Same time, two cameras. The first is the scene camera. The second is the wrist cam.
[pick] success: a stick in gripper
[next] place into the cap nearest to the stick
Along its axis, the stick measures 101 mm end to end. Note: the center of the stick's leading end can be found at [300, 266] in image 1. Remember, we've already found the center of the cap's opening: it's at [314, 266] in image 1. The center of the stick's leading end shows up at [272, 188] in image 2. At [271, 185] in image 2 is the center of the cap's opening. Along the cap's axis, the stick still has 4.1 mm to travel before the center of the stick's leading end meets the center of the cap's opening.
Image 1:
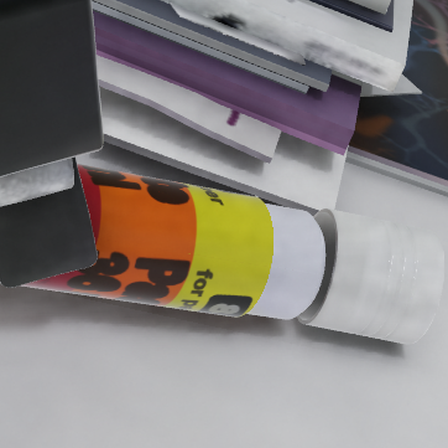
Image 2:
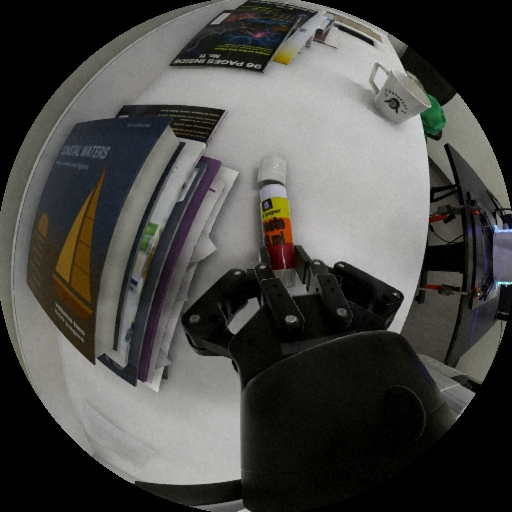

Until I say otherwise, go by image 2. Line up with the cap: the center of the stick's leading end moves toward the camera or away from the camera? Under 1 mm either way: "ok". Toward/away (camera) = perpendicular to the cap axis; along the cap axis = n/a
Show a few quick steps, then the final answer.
Image 2: leading end at [272, 188], cap at [271, 185]
Image 1: leading end at [300, 266], cap at [314, 266]
Let g be the gap along the axis, d the offset away from image 2's camera, and s the offset to the right in image 2
s ≈ 2.0 mm
In image 2 it looks 3.6 mm out along the axis: 0.92 g + 0.4 d = 3.6
In image 1 it looks 0.6 mm across the axis (down is positive): 0.91 d + 0.42 s = 0.6
Solving: g = 4.0 mm, d = -0.3 mm
=> ok
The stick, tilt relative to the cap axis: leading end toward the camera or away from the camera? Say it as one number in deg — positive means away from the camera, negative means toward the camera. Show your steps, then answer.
If it were straight, the stick would be seen about 67° from end-on
It's seen about 65° from end-on
Its back end leans 67 - 65 = 2° toward the camera, so its leading end points away from the camera
=> 2
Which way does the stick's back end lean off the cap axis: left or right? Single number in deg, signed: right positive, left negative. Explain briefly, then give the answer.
Leading end at [272, 188]
50 mm back along its center line: [277, 234]
If it were straight, that would be at [268, 235]
The difference has a component of 8.7 px right
At about 1.01 px/mm, that's 8.7 / 1.01 = 8.6 mm
Its back end leans asin(8.6 / 50) = 10° that way, so its leading end points left
=> 10
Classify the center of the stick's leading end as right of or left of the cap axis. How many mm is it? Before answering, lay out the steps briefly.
Leading end at [272, 188], cap at [271, 185]
Gap along the axis ≈ 4.1 mm
Pushed straight in, it lands at [272, 185]
Its miss has a component of 1.9 px right
Scale that way ≈ 0.95 px/mm
Offset = 1.9 / 0.95 = 2.0 mm
=> 2.0 mm right
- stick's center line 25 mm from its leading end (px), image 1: [210, 251]
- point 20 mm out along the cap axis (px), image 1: [237, 250]
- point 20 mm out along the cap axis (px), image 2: [269, 202]
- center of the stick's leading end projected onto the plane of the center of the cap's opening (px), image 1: [316, 269]
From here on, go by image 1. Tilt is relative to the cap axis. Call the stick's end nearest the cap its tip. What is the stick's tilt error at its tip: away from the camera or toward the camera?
The tip is off by 10° away from the camera.
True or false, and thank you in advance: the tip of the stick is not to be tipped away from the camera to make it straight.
True
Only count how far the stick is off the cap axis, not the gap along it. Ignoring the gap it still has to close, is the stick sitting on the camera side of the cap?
Yes
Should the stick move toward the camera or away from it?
away
